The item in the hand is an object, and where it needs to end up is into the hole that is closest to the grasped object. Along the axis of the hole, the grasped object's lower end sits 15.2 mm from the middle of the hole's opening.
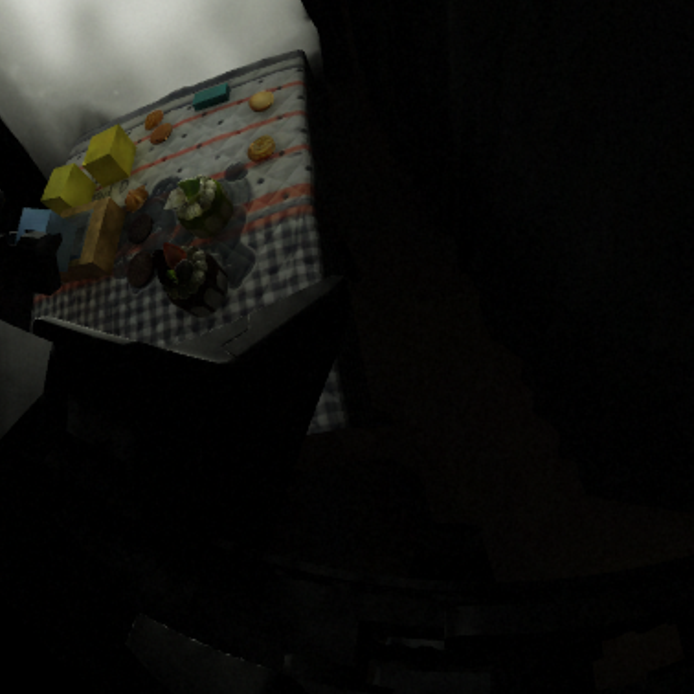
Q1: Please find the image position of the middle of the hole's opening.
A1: [71, 236]

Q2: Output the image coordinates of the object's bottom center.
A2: [57, 247]

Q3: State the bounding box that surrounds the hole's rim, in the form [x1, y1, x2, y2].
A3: [53, 213, 90, 259]

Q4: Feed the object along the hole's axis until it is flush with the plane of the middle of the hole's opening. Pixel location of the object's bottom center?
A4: [64, 253]

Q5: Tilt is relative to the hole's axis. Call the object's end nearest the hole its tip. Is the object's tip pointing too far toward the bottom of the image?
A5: No

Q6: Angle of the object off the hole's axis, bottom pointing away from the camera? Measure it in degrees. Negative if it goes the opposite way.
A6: 14

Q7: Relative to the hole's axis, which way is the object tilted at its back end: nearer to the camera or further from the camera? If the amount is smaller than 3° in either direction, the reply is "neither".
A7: nearer

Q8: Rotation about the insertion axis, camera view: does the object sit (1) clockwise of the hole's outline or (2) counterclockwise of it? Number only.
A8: 1

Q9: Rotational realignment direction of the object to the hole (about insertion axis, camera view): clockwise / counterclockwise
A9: counterclockwise

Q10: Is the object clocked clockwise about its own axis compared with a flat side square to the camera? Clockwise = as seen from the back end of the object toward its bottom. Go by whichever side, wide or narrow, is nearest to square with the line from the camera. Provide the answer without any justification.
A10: no
